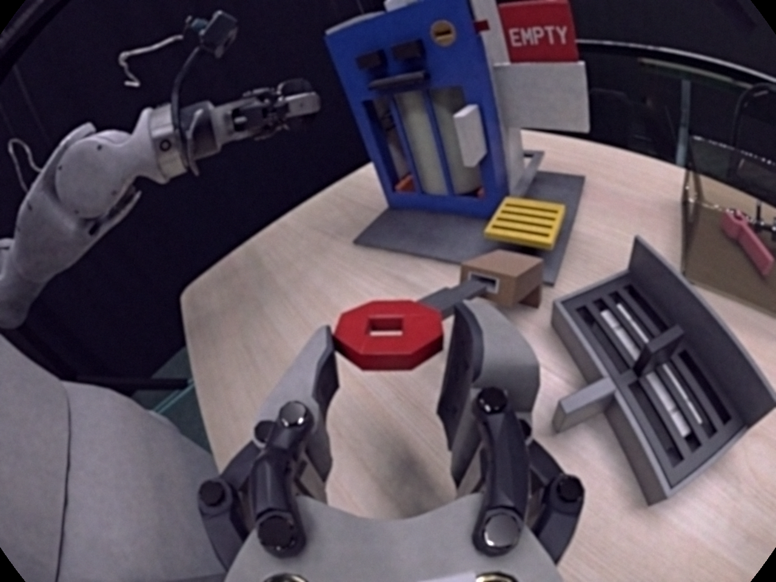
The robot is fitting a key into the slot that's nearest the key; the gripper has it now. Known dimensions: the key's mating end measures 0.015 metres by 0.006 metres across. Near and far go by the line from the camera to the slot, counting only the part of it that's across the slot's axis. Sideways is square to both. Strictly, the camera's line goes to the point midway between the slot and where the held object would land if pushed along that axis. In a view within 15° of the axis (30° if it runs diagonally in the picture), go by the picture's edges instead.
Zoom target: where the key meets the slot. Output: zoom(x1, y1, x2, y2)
zoom(380, 220, 500, 340)
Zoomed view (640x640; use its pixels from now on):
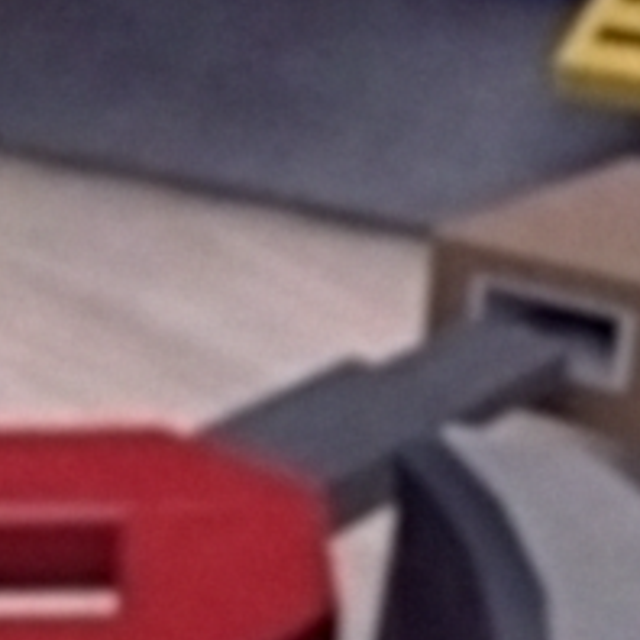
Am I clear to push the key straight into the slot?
No. Tilt the key's back end 8° nearer to the camera, pivoting on its leading end. Then guide it straight in.
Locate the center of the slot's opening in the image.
x=548, y=332
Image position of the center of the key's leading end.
x=530, y=342
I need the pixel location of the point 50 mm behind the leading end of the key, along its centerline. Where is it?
x=185, y=524
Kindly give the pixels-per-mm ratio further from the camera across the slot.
8.5
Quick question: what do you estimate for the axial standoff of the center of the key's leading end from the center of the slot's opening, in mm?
4.9 mm
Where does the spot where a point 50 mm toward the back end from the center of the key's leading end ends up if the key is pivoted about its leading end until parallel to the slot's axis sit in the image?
x=241, y=489
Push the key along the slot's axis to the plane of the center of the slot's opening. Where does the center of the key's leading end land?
x=551, y=331
